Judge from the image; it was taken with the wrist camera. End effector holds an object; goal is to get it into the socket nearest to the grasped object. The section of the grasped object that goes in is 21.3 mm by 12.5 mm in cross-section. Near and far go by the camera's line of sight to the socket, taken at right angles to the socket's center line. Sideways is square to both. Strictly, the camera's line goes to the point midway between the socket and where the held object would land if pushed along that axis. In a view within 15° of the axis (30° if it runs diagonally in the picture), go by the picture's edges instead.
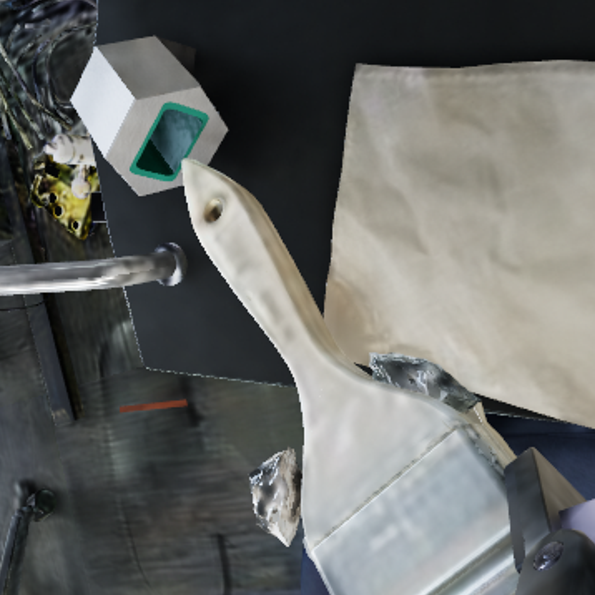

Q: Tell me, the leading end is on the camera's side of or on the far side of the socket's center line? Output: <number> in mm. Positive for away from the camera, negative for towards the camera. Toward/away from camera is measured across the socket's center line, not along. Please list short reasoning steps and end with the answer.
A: Leading end at [193, 164], socket at [169, 143]
Gap along the axis ≈ 12.1 mm
Pushed straight in, it lands at [180, 146]
Its miss has a component of 9.3 px away from the camera
Scale that way ≈ 2.08 px/mm
Offset = 9.3 / 2.08 = 4.5 mm
=> 4.5

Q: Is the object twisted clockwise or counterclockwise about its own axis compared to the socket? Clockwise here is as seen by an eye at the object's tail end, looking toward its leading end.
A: Clockwise

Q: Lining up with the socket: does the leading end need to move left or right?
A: Left

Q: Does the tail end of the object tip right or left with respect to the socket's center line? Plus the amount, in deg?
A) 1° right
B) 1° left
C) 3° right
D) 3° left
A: D

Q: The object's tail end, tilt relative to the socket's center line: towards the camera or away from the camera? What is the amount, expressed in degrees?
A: Away, 1°

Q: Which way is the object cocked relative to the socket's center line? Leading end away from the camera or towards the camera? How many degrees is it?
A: Towards, 1°

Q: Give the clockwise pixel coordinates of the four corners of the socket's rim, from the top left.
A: [166, 106], [204, 119], [172, 177], [133, 167]

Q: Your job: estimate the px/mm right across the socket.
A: 2.7

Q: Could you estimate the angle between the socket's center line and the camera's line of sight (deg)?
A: 40°

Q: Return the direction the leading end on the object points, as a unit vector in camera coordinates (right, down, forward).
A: [-0.38, -0.61, 0.69]

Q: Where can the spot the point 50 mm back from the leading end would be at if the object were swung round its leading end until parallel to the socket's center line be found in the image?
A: [260, 251]
